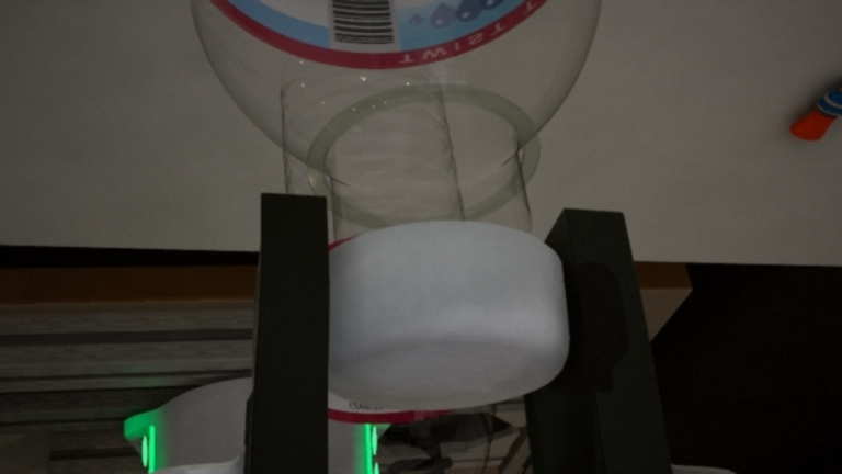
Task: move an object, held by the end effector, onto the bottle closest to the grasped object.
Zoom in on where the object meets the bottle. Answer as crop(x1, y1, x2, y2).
crop(200, 80, 580, 460)
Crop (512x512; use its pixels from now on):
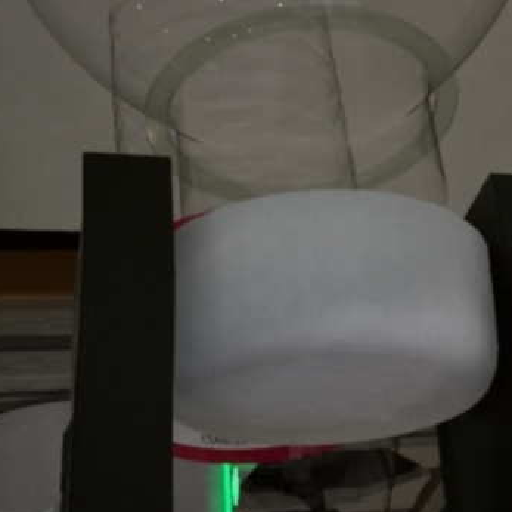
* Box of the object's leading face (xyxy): [146, 186, 486, 330]
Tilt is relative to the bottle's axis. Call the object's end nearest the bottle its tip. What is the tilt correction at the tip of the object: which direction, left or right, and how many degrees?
Left, 3.3°
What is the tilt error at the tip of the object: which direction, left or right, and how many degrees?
Right, 3.3°
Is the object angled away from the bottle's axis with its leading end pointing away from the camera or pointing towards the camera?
Towards
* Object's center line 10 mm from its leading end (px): (324, 381)
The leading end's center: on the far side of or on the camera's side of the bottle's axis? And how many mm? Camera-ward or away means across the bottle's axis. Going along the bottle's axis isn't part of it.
Far side, 2 mm
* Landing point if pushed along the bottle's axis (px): (312, 228)
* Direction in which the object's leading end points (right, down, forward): [-0.05, -0.89, 0.46]
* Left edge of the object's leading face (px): (148, 280)
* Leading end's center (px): (317, 267)
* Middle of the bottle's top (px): (315, 214)
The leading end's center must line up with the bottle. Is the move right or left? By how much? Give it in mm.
0 mm
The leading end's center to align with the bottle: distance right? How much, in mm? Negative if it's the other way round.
0
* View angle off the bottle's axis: 57.5°
